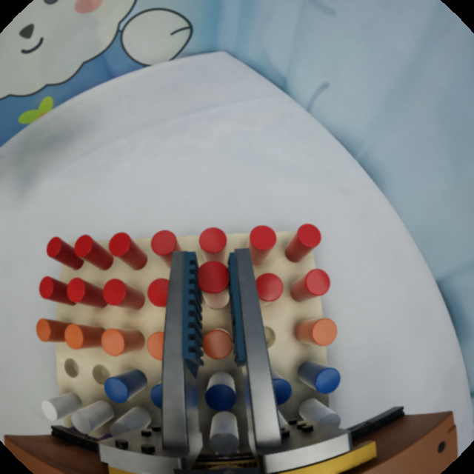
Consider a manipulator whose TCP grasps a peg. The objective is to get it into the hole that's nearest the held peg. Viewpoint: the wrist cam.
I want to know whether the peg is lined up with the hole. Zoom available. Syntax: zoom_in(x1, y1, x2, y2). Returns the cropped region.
zoom_in(150, 240, 250, 340)
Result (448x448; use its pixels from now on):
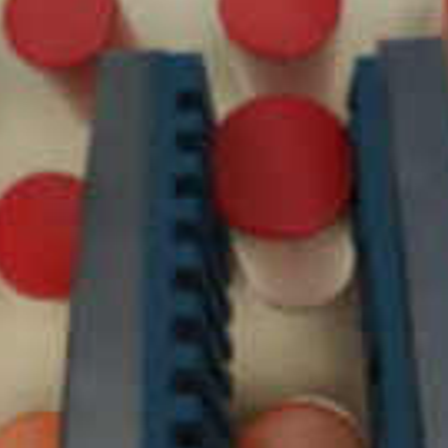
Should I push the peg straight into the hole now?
Not yet. Tilt the peg's tail end 5° down in the image, pivoting on its leading end. Then push it straight in.
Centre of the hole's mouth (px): (298, 260)
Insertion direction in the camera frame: [-0.05, 0.40, 0.92]
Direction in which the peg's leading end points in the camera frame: [-0.05, 0.47, 0.88]
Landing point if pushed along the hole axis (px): (299, 260)
